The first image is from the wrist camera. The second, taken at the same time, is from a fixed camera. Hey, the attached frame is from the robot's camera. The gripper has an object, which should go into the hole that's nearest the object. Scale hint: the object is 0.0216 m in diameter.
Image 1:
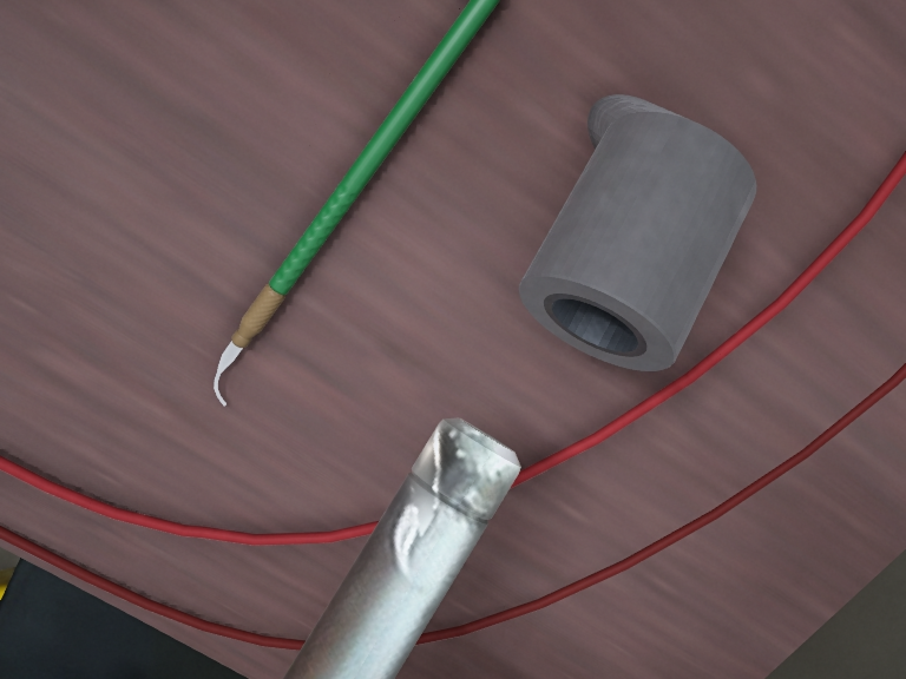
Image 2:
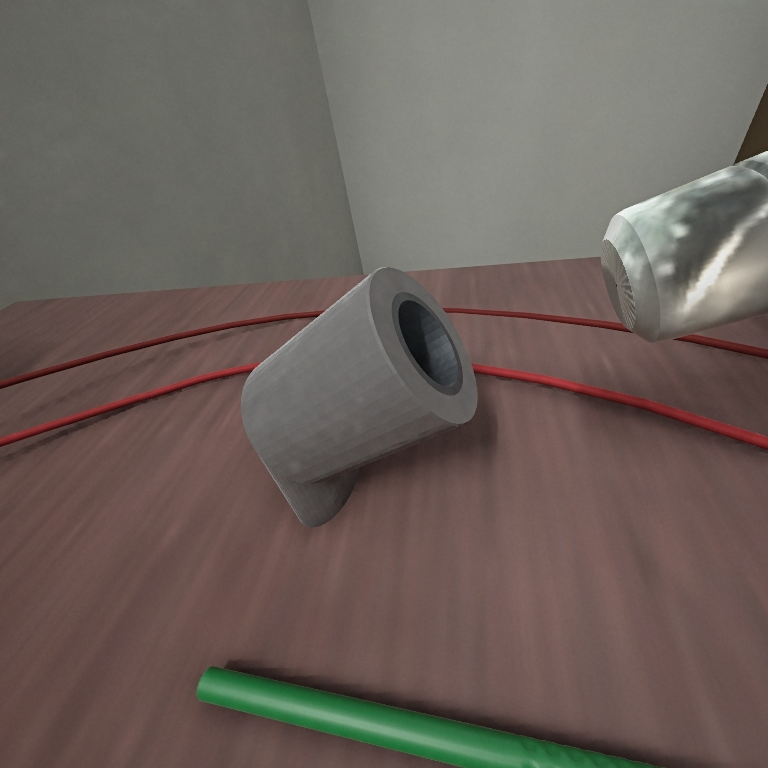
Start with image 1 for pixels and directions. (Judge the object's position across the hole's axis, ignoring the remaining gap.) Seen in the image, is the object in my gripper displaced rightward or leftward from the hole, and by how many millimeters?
Leftward, 10 mm
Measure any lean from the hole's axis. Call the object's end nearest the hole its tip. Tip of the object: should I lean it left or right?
Left.
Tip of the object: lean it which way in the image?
Left
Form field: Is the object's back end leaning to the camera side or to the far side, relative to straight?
The back end leans 13.9° to the far side.
